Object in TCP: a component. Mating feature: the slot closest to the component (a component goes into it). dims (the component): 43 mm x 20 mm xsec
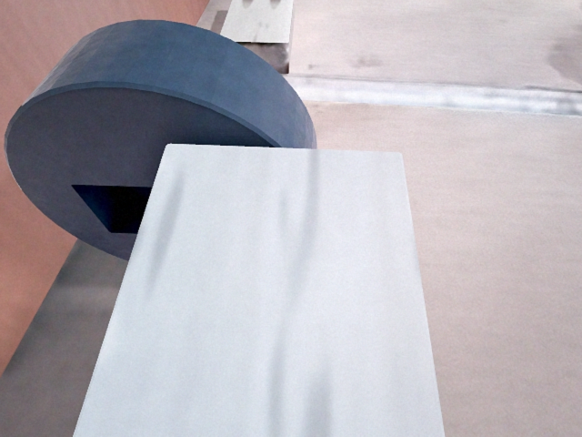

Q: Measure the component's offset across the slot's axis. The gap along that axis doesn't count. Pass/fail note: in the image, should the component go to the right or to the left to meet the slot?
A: To the left
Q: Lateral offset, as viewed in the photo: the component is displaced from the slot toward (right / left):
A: Right
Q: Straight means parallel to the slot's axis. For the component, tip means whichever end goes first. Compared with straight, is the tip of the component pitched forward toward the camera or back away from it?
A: The tip is pitched forward toward the camera.
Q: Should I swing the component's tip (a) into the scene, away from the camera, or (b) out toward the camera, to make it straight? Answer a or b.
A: a
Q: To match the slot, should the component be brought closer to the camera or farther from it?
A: Farther
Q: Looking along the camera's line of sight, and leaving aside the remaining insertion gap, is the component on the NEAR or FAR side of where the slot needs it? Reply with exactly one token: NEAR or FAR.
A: NEAR
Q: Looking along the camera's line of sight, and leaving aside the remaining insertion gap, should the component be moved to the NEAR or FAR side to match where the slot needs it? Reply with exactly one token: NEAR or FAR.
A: FAR
